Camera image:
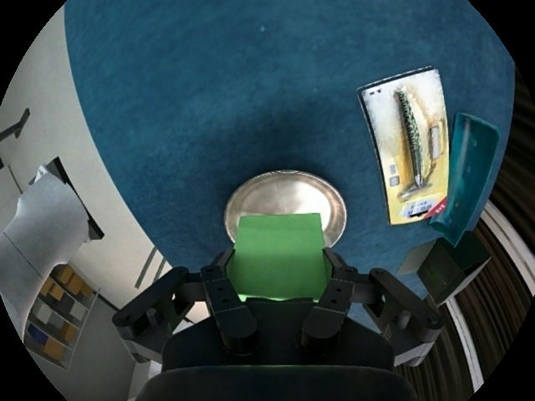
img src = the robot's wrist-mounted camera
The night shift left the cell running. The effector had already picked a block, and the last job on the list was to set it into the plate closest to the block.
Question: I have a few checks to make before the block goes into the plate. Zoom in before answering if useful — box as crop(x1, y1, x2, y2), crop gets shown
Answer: crop(120, 30, 400, 310)
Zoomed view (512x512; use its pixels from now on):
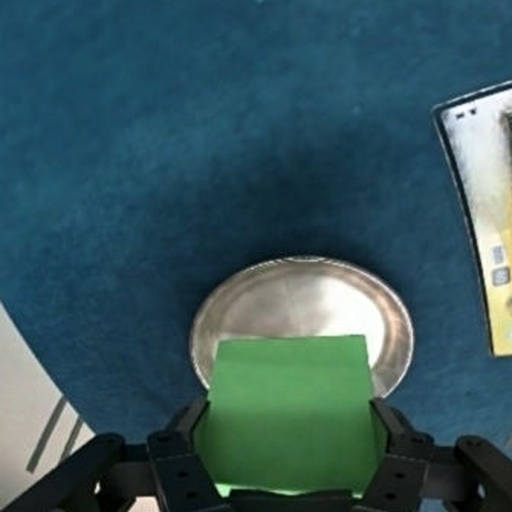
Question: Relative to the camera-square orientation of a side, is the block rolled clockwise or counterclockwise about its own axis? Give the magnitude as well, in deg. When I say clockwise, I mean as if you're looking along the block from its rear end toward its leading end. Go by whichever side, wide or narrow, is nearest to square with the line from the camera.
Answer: 1° clockwise
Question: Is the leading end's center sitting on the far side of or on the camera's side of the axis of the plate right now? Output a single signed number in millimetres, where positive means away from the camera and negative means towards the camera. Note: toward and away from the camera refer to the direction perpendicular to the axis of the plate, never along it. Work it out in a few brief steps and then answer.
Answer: Leading end at (292, 377), plate at (302, 359)
Gap along the axis ≈ 26.8 mm
Pushed straight in, it lands at (291, 344)
Its miss has a component of 15.5 px towards the camera
Scale that way ≈ 1.23 px/mm
Offset = 15.5 / 1.23 = 12.6 mm
Answer: -12.6
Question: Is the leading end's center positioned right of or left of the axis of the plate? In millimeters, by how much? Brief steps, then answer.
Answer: Leading end at (292, 377), plate at (302, 359)
Gap along the axis ≈ 26.8 mm
Pushed straight in, it lands at (291, 344)
Its miss has a component of 10.5 px left
Scale that way ≈ 1.67 px/mm
Offset = 10.5 / 1.67 = 6.3 mm
Answer: 6.3 mm left
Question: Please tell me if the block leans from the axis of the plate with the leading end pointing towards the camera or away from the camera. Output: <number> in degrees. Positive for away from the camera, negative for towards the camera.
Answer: -3
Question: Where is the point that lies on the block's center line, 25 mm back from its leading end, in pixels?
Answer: (293, 416)
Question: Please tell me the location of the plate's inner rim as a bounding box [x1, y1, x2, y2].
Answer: [194, 263, 407, 423]
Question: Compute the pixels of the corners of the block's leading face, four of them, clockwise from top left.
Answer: (216, 338), (365, 333), (351, 407), (233, 411)
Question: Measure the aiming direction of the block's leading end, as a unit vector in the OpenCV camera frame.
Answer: [0.01, -0.63, 0.77]
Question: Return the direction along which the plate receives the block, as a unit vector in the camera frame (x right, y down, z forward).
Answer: [0.03, -0.59, 0.81]
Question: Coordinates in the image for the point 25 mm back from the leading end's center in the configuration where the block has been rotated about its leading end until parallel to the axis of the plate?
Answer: (292, 414)
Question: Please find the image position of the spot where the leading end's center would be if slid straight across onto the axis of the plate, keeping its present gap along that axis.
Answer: (304, 392)
